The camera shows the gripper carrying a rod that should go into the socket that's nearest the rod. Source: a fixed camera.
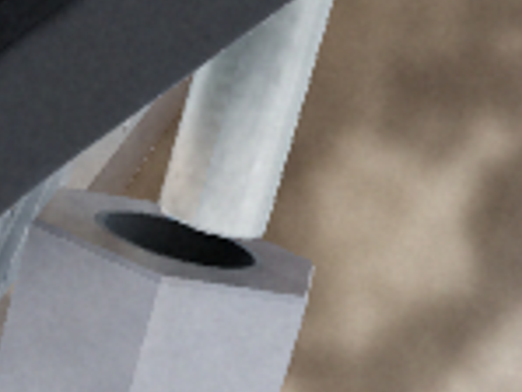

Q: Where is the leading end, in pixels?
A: (208, 226)

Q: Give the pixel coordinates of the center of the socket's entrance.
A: (179, 240)

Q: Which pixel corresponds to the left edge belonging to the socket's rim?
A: (102, 217)

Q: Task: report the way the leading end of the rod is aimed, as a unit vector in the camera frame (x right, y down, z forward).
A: [-0.29, 0.90, 0.32]

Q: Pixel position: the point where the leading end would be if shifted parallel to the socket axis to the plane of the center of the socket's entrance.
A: (195, 272)

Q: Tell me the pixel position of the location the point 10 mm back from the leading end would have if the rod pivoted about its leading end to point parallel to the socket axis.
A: (244, 100)

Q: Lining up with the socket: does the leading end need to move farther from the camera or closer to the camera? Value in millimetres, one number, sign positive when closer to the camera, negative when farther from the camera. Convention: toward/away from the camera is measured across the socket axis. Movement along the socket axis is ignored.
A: -8.6

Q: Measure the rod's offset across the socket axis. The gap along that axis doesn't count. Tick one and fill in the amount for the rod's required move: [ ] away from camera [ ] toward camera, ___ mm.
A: Away from camera, 8.6 mm
